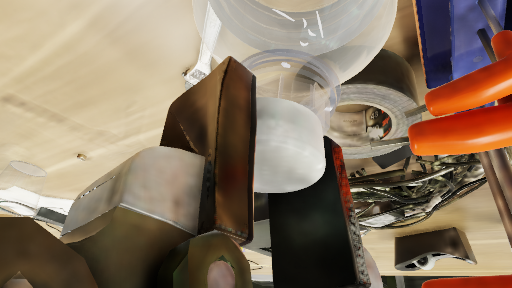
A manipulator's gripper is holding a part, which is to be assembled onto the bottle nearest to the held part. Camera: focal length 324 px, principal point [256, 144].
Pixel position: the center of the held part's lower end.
[266, 131]
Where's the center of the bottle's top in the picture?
[284, 127]
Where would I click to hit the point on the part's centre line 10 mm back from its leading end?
[264, 167]
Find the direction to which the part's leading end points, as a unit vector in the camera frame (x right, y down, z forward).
[0.08, -0.85, 0.52]
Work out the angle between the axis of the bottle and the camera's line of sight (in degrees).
55.1 degrees
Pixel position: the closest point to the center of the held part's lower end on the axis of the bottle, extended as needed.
[283, 133]
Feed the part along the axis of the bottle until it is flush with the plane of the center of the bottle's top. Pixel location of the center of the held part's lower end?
[267, 125]
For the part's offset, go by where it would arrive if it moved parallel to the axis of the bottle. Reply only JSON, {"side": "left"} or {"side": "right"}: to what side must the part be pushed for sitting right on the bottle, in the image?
{"side": "right"}
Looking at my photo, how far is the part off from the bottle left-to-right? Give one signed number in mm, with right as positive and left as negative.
-4 mm
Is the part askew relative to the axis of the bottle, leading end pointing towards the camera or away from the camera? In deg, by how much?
towards, 0.4 degrees
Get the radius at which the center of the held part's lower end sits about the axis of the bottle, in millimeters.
4 mm
